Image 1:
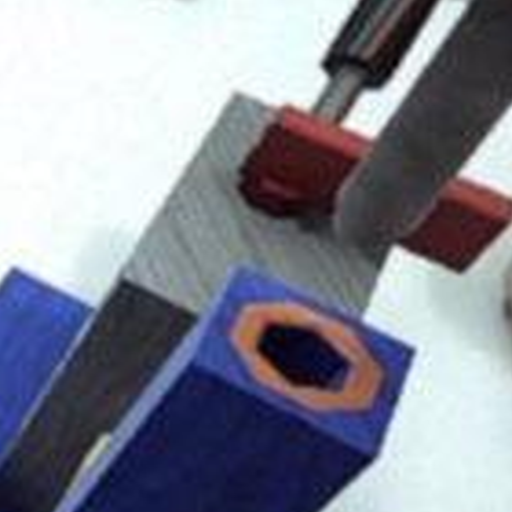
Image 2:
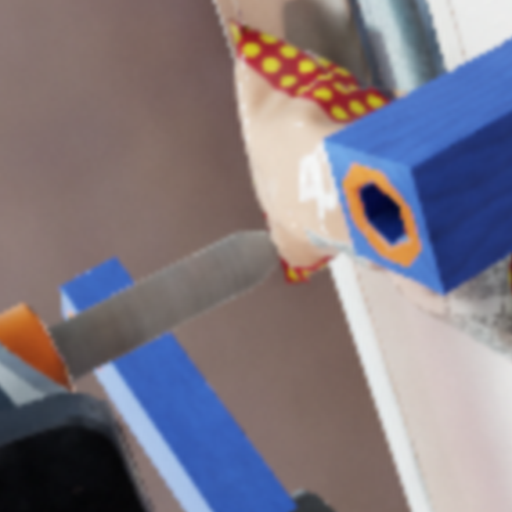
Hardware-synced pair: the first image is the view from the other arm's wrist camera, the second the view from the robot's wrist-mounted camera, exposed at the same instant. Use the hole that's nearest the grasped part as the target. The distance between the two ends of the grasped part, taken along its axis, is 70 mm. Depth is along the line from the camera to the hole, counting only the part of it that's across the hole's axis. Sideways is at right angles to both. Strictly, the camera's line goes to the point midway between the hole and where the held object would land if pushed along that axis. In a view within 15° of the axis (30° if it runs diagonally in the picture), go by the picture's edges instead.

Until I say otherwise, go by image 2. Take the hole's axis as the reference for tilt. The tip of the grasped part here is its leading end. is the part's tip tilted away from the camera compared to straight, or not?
no
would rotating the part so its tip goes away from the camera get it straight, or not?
yes
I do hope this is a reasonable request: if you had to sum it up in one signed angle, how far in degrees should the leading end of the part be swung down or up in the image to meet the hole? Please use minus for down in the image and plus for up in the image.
+2°
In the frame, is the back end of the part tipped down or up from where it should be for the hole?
up
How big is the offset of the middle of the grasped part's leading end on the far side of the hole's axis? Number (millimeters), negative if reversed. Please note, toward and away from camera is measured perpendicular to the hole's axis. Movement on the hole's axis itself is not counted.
2.1
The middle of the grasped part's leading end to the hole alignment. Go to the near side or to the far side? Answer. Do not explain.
Near side
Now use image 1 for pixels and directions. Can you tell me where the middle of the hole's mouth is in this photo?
(304,354)
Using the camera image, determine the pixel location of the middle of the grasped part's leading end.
(358,234)
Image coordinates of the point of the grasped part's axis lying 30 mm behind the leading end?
(483,63)
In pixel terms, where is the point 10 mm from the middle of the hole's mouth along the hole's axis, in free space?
(341,312)
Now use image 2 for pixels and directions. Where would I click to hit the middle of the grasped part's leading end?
(270,246)
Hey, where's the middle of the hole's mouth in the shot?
(380,214)
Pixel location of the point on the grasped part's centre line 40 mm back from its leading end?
(74,347)
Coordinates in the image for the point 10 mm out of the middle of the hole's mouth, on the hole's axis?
(337,239)
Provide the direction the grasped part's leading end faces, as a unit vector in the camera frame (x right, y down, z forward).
[0.88, -0.40, 0.27]
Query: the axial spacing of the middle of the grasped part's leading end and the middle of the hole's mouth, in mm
21.1 mm
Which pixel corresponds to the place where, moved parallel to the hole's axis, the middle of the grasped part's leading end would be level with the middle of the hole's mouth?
(361,195)
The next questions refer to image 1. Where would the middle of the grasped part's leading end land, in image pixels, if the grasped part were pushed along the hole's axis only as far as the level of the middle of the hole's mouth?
(280,327)
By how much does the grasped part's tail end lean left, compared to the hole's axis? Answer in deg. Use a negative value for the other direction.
3
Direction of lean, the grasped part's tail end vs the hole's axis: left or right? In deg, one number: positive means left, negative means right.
3
